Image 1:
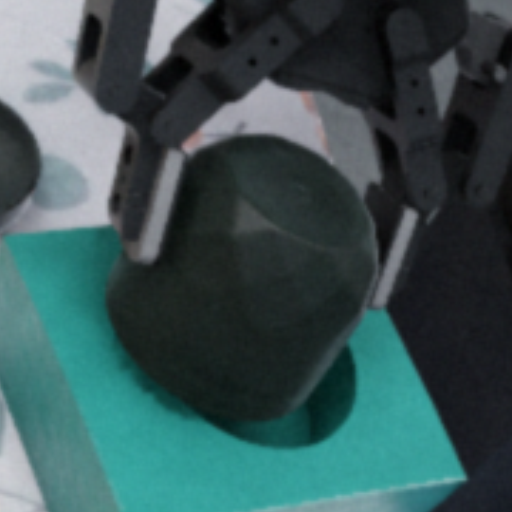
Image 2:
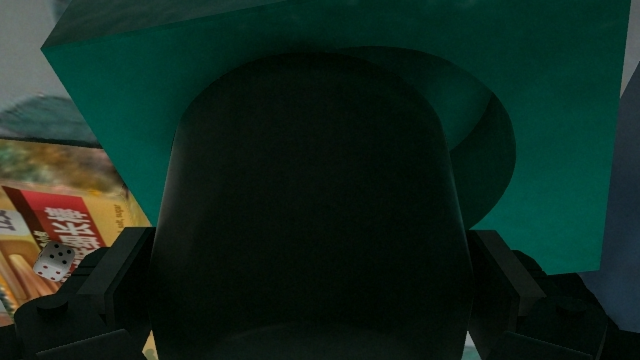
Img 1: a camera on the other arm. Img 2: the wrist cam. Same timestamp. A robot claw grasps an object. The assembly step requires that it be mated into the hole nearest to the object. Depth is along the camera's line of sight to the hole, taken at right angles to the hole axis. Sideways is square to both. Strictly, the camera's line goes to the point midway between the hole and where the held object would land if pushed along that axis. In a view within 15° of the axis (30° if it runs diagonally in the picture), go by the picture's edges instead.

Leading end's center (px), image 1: (213, 327)
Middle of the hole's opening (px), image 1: (252, 344)
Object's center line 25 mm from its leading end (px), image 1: (243, 279)
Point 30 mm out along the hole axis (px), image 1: (287, 294)
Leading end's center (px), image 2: (310, 175)
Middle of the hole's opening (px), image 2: (368, 168)
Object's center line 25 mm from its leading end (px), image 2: (310, 239)
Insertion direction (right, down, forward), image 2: [0.04, -0.70, 0.71]
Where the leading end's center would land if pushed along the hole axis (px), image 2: (311, 163)
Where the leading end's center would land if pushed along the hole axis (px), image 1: (208, 335)
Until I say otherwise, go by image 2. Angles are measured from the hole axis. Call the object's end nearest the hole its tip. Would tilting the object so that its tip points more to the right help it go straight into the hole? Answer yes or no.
yes
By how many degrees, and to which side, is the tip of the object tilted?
3.4° to the left
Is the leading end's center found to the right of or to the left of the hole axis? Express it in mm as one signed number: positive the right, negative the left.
-16.4
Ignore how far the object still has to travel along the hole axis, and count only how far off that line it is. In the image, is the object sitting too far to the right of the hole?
No
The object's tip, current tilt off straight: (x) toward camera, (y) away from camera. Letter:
y
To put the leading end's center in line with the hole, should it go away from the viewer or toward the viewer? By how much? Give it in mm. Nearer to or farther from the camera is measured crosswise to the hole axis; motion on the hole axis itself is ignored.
1.6 mm away
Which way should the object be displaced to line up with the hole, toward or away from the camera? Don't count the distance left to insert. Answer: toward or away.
away
